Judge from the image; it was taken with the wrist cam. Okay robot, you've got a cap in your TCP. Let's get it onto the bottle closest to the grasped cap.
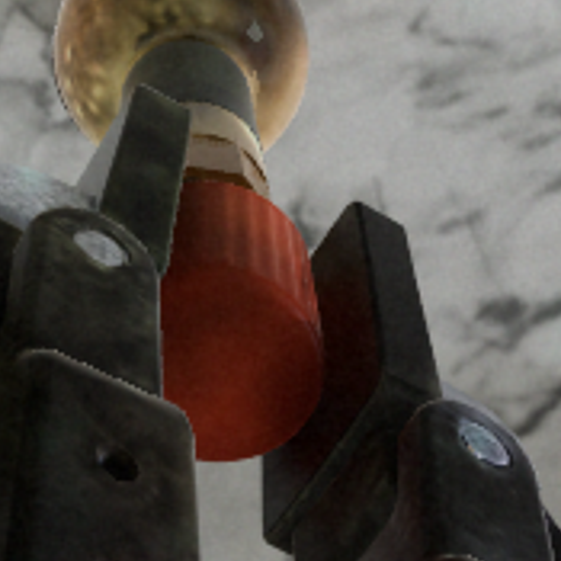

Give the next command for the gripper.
Swing the cap's rear end 5° right and 6° closer to the camera, pivoting on its leading end. Move the cap 3.5 mm farther from the camera. Then guide it straight on.
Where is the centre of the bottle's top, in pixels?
[201, 233]
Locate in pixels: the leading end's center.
[210, 271]
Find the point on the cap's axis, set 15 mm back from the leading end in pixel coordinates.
[205, 348]
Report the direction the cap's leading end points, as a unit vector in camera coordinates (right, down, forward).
[0.06, -0.39, 0.92]
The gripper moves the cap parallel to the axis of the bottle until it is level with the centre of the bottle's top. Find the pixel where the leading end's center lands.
[203, 207]
